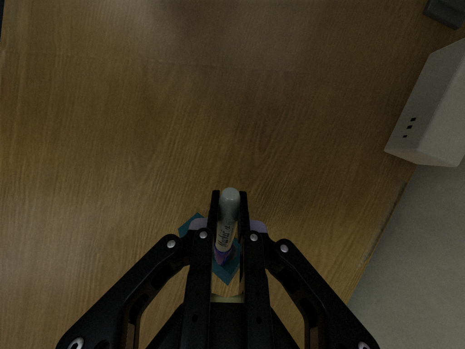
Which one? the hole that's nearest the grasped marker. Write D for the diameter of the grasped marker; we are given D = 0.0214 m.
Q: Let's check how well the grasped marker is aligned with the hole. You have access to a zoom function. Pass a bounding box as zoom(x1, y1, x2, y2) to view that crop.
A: zoom(170, 220, 270, 320)
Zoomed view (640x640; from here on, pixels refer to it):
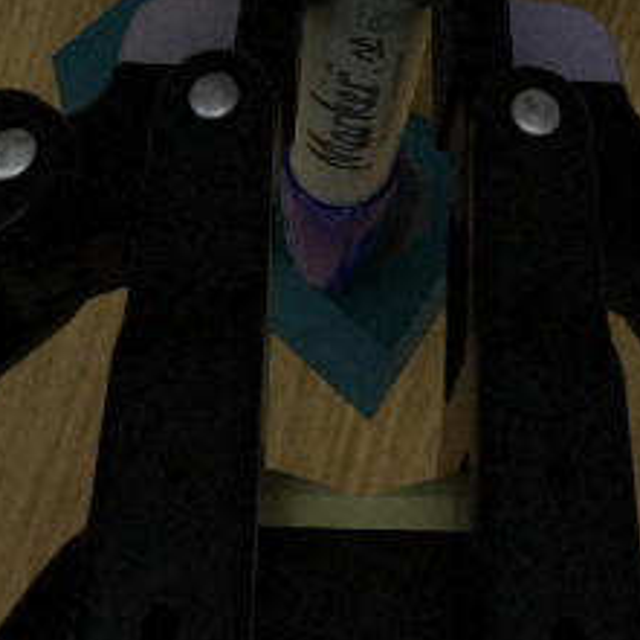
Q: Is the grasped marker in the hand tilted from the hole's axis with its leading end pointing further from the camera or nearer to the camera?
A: further
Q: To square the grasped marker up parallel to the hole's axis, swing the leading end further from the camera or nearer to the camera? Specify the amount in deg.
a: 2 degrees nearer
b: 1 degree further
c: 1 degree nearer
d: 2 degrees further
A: a
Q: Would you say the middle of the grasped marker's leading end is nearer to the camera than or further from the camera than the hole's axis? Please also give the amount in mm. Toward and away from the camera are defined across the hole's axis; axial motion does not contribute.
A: 13.5 mm nearer
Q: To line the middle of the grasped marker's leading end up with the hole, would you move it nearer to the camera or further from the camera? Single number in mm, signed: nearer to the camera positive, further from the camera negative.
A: -13.5
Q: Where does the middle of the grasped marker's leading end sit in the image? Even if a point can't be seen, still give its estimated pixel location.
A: (327, 249)
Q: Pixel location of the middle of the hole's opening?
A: (362, 194)
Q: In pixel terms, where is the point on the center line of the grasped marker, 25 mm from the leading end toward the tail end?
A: (335, 197)
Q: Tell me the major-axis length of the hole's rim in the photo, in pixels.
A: 118
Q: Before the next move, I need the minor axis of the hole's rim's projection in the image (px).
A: 114
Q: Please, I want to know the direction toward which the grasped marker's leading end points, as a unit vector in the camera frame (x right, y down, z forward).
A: [-0.10, 0.75, 0.65]
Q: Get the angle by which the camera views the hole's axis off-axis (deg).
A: 25
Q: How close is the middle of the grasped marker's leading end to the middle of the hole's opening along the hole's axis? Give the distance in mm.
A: 2.7 mm
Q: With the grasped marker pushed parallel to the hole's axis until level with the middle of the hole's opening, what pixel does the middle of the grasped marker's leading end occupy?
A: (327, 254)
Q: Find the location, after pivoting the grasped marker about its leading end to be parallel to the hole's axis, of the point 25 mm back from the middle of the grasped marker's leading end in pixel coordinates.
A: (336, 193)
